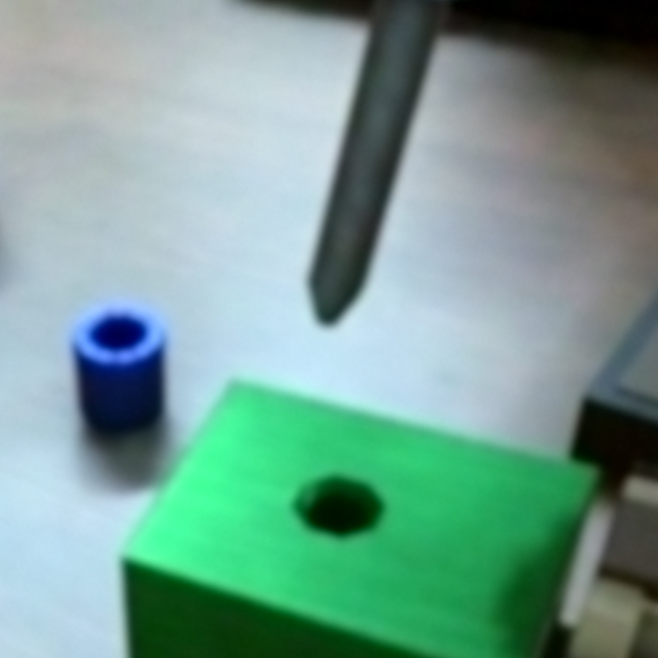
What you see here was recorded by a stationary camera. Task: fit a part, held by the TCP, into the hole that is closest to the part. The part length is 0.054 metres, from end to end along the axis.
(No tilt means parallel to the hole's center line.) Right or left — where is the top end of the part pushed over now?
It is pushed over to the right.
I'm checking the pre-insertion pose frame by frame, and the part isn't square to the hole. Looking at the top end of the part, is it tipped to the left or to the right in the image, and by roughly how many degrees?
To the right, about 8°
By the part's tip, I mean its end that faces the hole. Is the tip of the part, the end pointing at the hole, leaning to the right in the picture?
No
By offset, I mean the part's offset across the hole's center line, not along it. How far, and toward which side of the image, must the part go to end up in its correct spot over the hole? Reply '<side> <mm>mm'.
right 2.2mm
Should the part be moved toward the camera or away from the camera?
away from the camera
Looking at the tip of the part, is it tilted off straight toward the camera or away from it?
Away
